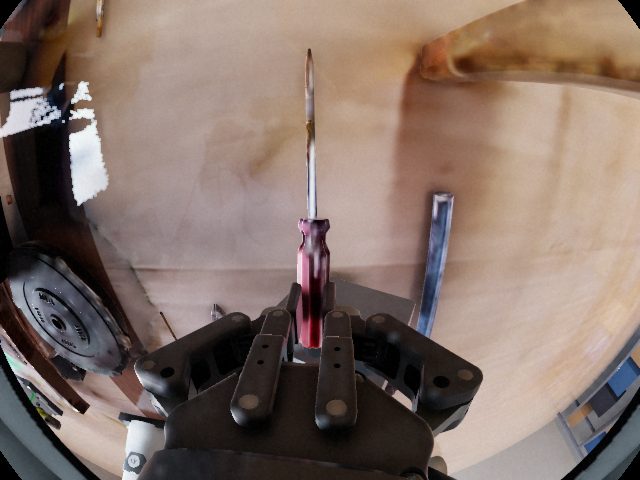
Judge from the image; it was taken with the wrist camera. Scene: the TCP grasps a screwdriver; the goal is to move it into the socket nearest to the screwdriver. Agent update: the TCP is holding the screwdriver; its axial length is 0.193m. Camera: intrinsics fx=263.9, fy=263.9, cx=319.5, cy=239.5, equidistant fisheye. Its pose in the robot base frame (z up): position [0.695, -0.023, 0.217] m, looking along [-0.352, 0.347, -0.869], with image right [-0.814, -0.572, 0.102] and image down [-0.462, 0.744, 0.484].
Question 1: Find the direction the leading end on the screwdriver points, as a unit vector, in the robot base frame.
[-0.51, 0.80, 0.32]

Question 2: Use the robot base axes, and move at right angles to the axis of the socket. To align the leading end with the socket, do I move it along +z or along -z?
-z

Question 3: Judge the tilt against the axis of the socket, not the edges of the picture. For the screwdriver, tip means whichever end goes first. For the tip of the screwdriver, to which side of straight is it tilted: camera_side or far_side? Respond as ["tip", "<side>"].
["tip", "camera_side"]

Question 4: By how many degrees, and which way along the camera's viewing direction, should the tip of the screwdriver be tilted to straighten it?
19° away from the camera

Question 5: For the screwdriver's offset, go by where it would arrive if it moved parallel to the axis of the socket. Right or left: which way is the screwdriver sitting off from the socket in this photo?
left

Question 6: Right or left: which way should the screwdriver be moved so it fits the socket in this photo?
right

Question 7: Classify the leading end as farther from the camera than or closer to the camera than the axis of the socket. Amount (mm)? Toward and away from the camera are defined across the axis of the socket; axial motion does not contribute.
8.8 mm closer

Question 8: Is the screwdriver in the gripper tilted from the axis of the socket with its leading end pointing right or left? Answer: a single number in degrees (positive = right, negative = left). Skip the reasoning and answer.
-3
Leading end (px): [313, 343]
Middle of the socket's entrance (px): [318, 345]
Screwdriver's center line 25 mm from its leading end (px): [313, 310]
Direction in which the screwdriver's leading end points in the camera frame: [-0.01, 0.98, 0.18]
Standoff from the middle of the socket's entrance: 14.4 mm
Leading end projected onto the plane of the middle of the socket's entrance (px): [313, 355]
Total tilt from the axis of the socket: 19°
